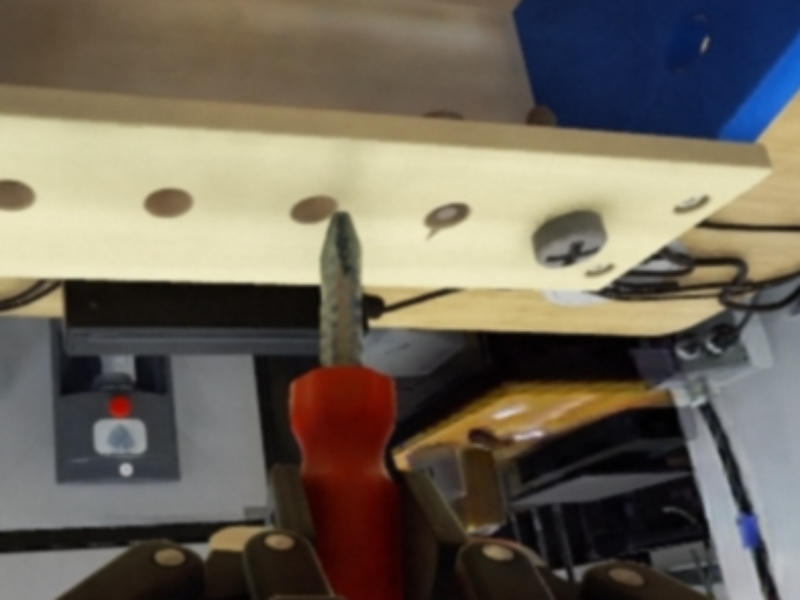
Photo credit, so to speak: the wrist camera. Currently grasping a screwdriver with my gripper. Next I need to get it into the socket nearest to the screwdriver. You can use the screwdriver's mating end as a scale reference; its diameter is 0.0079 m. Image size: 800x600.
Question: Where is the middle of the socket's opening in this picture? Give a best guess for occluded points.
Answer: (314, 210)
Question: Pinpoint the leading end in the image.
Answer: (340, 215)
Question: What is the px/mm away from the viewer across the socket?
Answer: 2.0
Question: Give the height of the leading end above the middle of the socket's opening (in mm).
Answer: 4
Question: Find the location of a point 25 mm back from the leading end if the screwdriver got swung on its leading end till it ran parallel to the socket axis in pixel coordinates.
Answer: (354, 300)
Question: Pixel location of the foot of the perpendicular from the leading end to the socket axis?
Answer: (316, 223)
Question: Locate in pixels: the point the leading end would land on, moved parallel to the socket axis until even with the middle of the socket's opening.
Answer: (338, 201)
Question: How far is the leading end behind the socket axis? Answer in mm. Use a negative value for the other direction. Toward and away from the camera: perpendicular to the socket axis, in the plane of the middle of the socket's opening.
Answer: -2
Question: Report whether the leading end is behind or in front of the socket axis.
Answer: in front
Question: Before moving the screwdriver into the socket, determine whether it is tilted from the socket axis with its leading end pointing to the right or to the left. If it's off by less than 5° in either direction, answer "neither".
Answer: right
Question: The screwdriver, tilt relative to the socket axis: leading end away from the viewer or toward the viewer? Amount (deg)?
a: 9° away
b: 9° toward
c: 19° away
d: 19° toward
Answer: a
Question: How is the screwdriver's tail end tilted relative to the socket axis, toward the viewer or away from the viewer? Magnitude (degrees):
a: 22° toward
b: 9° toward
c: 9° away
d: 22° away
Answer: b
